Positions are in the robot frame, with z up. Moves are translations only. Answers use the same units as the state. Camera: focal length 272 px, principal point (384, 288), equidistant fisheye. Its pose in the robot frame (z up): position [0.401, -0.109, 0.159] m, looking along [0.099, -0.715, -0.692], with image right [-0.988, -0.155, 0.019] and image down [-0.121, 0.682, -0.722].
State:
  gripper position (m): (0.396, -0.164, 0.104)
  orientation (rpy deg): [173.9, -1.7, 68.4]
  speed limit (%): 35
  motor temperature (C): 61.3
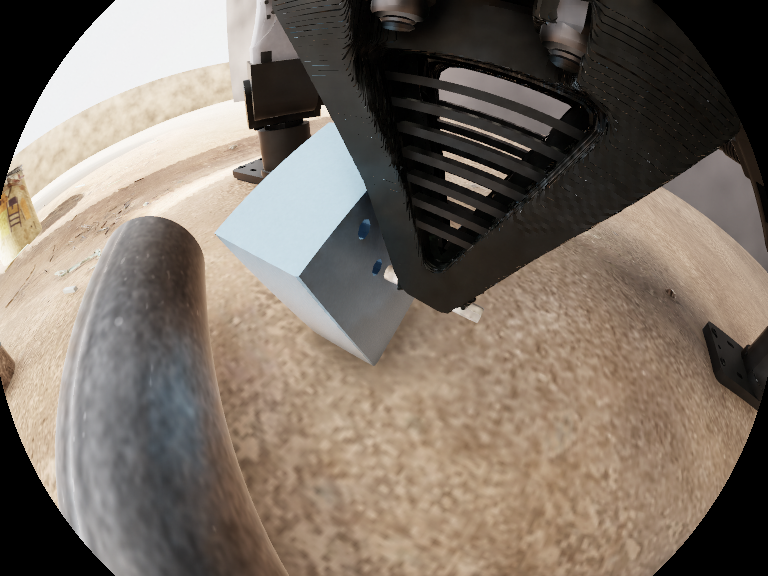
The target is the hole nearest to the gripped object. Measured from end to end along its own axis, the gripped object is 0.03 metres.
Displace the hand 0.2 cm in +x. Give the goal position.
(0.398, -0.164, 0.104)
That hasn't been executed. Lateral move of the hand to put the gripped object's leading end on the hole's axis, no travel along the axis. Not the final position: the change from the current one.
(0.000, 0.000, 0.000)
